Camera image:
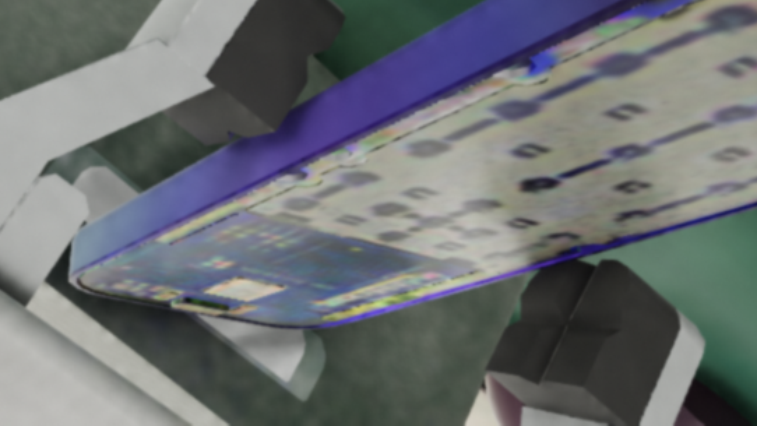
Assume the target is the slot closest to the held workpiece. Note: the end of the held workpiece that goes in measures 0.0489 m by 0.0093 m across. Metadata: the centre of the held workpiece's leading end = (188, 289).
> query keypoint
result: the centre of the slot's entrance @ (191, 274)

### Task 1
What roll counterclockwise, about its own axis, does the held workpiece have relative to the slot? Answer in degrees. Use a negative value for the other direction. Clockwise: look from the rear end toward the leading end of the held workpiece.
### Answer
27
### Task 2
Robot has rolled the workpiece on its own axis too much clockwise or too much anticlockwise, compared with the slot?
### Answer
anticlockwise
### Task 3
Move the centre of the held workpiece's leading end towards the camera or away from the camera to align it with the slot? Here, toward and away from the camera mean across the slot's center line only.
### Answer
Away
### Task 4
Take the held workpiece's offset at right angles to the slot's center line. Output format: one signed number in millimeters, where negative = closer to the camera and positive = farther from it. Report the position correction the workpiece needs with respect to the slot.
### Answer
2.3
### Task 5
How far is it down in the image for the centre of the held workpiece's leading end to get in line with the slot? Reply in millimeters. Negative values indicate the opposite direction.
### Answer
-2.3
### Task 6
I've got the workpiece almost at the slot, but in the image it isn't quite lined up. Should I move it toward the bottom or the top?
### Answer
top
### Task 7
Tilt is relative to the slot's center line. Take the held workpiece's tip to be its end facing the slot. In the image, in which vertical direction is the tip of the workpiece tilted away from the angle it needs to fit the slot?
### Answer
Down
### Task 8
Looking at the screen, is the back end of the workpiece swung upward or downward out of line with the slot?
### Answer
upward
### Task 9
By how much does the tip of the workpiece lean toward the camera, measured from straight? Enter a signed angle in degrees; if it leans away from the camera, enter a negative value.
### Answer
6°
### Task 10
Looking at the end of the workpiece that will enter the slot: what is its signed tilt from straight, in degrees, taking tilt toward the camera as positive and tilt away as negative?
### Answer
6°
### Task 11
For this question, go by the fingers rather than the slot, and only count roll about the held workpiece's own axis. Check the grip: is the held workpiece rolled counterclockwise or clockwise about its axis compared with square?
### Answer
Counterclockwise
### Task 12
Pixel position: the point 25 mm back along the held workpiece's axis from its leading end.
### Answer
(279, 254)
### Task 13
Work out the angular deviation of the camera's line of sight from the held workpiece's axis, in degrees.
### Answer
34
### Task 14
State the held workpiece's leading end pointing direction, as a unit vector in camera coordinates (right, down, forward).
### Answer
[-0.55, 0.32, 0.77]
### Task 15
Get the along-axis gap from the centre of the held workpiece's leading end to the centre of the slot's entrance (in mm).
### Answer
2.1
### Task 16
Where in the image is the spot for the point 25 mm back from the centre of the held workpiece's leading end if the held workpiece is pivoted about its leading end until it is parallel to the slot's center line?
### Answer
(268, 273)
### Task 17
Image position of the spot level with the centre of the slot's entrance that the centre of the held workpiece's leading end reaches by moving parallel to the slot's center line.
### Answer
(182, 290)
